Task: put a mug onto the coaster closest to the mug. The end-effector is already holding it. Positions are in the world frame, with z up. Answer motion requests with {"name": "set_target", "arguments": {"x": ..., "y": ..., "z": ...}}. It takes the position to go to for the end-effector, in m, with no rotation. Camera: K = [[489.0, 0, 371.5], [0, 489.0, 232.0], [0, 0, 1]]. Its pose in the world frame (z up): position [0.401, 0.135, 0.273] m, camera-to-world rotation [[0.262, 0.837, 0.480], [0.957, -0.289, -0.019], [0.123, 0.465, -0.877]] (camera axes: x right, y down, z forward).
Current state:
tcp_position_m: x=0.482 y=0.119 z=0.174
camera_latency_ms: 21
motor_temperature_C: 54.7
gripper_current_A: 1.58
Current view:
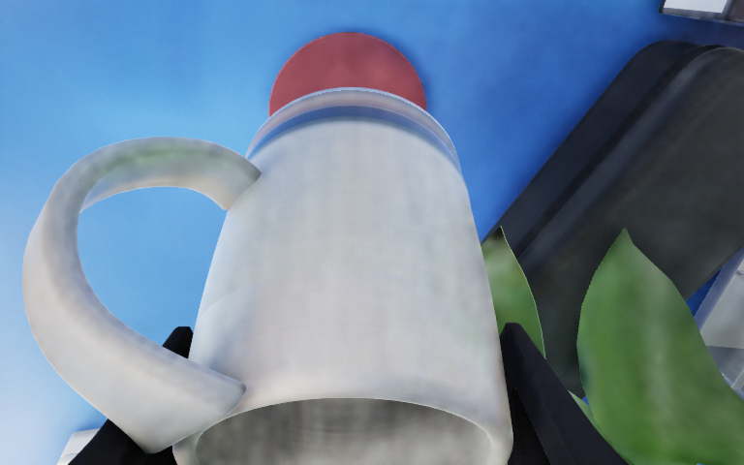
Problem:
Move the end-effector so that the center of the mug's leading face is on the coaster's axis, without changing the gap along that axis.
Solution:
{"name": "set_target", "arguments": {"x": 0.484, "y": 0.126, "z": 0.174}}

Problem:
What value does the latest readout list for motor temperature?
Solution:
54.7 C

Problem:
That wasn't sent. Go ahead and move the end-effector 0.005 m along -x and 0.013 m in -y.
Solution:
{"name": "set_target", "arguments": {"x": 0.477, "y": 0.106, "z": 0.174}}
